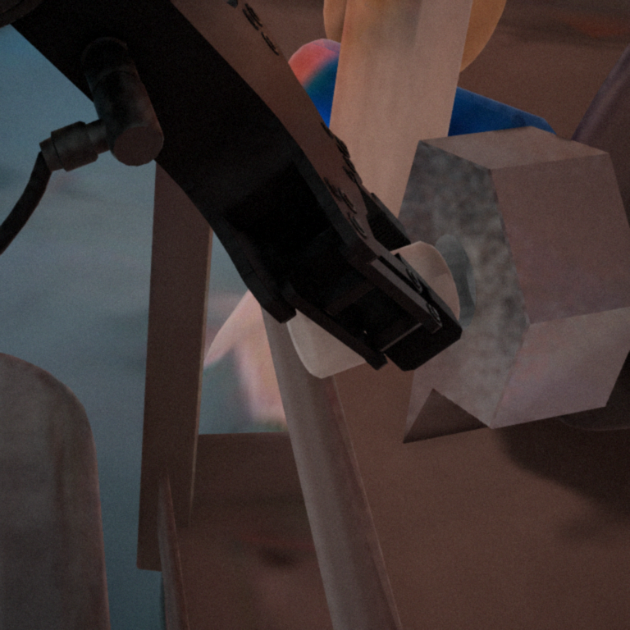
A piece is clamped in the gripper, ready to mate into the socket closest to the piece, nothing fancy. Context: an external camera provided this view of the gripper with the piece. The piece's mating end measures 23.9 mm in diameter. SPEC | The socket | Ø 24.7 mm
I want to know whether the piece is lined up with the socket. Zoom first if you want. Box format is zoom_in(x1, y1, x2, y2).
zoom_in(210, 160, 490, 440)
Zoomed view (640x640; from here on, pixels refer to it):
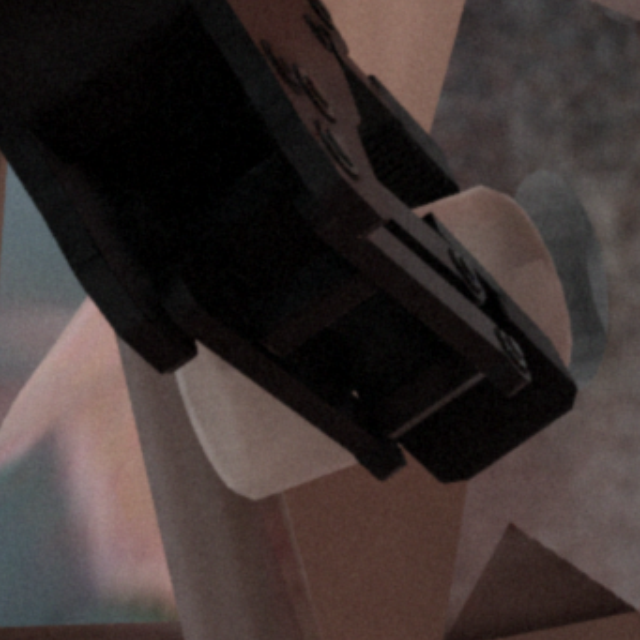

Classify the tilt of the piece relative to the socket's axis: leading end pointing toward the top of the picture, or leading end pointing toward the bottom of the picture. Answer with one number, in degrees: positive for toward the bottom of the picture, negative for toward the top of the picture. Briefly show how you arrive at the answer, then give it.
Leading end at x=525, y=285
30 mm back along its center line: x=279, y=372
If it were straight, that would be at x=275, y=325
The difference has a component of 47.1 px toward the bottom of the picture
At about 9.27 px/mm, that's 47.1 / 9.27 = 5.1 mm
Its back end leans asin(5.1 / 30) = 10° that way, so its leading end points toward the top of the picture
Answer: -10

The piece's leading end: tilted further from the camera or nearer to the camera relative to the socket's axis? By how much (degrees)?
nearer, 5°

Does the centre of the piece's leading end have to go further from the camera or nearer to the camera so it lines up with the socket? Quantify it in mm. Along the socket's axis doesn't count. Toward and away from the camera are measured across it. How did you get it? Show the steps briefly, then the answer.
Leading end at x=525, y=285, socket at x=555, y=281
Gap along the axis ≈ 4.1 mm
Pushed straight in, it lands at x=557, y=279
Its miss has a component of 2.3 px nearer to the camera
Scale that way ≈ 3.94 px/mm
Offset = 2.3 / 3.94 = 0.6 mm
Answer: further, 0.6 mm
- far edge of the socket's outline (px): x=508, y=288
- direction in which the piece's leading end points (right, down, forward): [0.91, -0.32, 0.27]
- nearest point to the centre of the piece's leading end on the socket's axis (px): x=523, y=286
